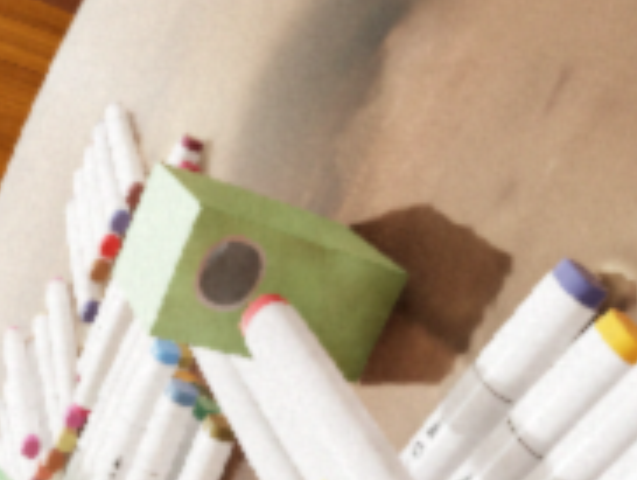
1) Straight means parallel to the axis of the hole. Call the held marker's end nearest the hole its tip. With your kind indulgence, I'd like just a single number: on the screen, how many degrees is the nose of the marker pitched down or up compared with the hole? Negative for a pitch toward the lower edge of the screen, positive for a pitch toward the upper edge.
+11°

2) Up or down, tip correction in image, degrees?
Down 11°

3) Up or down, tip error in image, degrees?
Up 11°

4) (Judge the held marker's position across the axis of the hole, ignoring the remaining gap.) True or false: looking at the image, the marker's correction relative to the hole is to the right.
False

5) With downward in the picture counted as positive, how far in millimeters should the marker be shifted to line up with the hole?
-4.7 mm

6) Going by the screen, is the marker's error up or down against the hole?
The error is down on the screen.
